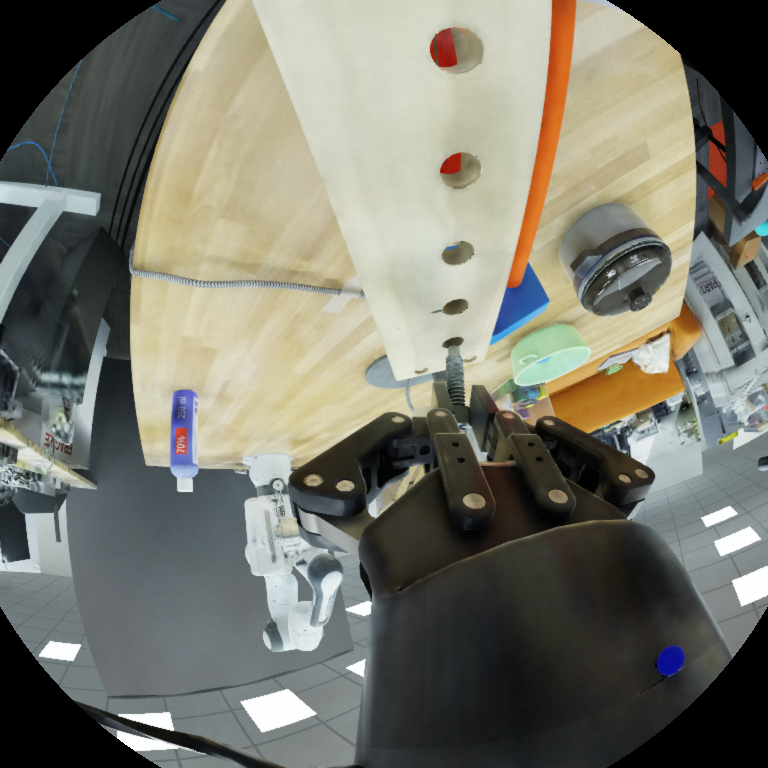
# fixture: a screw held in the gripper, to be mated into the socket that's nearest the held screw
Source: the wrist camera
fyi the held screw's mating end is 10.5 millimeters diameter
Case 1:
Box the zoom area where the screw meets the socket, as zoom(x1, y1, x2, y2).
zoom(410, 310, 510, 410)
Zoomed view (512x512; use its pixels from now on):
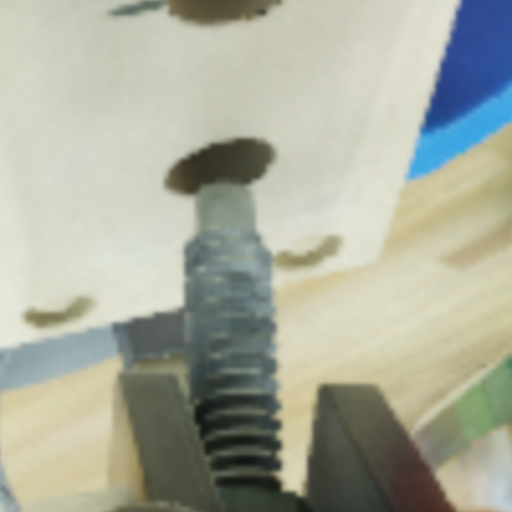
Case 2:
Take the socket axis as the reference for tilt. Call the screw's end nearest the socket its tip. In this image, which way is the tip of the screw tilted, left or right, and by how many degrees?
Right, 12 degrees
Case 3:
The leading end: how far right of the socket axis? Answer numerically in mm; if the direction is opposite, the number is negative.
-0.5
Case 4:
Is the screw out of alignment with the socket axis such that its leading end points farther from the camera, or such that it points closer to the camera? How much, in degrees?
farther, 6 degrees
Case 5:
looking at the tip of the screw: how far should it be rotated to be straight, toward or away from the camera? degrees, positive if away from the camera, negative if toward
-6°
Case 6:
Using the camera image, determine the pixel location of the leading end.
[224, 195]
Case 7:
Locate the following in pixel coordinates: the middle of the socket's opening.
[220, 169]
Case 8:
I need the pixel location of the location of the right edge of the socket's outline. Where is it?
[274, 152]
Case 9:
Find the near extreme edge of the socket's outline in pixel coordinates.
[213, 144]
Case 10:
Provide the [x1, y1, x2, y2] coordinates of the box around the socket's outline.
[166, 139, 274, 196]
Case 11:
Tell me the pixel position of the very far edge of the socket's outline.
[227, 191]
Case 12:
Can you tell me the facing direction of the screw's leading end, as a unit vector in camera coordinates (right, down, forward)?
[0.06, -0.91, 0.40]
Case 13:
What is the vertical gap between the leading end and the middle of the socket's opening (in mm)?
3.6 mm
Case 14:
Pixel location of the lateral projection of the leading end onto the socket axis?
[228, 193]
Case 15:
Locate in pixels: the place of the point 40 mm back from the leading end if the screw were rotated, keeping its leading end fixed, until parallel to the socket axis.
[313, 500]
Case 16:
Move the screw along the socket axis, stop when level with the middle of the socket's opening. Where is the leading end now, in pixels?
[216, 170]
